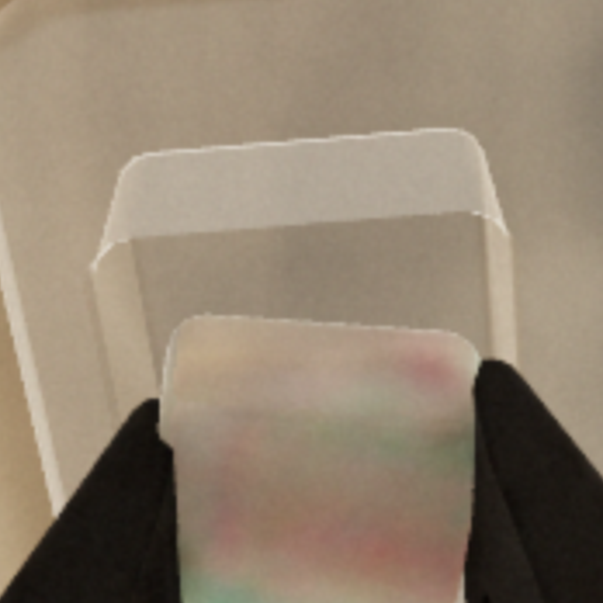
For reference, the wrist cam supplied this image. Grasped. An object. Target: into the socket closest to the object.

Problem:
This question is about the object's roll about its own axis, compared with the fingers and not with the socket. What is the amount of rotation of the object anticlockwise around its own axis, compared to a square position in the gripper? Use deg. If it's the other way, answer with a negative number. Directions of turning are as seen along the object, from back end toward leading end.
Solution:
-6

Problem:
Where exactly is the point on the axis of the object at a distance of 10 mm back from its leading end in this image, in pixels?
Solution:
(315, 526)

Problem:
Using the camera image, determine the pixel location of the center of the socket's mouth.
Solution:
(314, 381)

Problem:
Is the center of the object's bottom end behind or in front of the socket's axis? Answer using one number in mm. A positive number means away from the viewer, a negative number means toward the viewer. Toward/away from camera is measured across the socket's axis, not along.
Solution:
0.3

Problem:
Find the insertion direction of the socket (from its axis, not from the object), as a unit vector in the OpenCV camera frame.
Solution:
[-0.02, -0.45, 0.89]

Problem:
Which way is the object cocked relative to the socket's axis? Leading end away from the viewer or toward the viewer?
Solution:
away

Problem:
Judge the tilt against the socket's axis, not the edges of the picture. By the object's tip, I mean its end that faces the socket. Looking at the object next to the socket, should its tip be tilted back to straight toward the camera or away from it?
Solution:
Its tip should be tilted back toward the camera.

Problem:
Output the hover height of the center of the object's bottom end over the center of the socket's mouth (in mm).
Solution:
3.1 mm

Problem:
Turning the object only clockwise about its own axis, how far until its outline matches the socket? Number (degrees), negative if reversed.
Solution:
-10

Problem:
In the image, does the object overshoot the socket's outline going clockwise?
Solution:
Yes.

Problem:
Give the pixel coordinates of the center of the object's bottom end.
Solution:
(314, 416)

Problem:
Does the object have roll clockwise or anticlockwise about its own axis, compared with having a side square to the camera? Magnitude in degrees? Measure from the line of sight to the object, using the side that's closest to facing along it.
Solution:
clockwise, 6 deg

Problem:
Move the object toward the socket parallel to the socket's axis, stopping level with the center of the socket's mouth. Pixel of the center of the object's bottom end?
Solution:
(314, 385)
